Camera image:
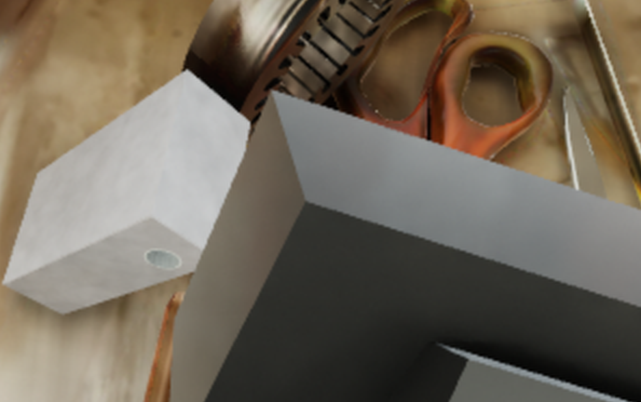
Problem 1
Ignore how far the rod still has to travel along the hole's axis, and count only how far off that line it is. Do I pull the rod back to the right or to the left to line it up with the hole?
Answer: left
